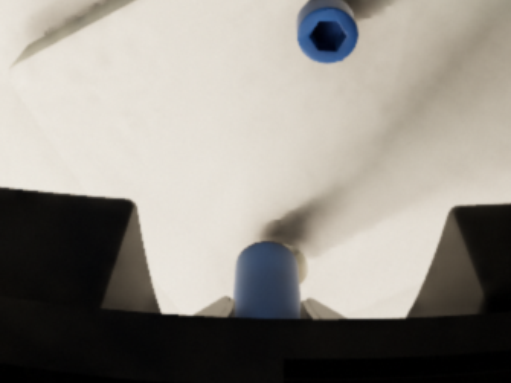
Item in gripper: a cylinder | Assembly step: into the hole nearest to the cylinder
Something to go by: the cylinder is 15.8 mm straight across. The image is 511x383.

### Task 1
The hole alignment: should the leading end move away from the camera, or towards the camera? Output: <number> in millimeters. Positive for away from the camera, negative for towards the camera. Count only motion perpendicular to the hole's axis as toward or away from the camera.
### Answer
6

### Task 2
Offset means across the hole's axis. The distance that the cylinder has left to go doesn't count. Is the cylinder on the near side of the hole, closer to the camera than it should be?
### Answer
Yes

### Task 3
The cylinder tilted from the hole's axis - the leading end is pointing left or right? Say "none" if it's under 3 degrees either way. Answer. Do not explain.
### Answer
none

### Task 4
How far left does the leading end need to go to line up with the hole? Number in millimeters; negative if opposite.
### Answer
-2

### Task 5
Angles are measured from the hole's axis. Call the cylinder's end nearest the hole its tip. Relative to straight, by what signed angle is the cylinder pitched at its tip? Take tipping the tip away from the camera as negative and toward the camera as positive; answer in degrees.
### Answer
-9°

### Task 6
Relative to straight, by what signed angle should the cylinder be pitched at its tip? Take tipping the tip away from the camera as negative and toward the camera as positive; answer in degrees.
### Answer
+9°
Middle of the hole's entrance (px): (276, 268)
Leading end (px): (266, 267)
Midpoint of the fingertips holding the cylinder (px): (264, 312)
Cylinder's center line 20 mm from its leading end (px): (266, 308)
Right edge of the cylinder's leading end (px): (298, 266)
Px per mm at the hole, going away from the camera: 2.8
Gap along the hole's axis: 7 mm
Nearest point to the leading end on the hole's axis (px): (276, 285)
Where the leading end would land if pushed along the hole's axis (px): (266, 250)
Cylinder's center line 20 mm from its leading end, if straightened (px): (266, 319)
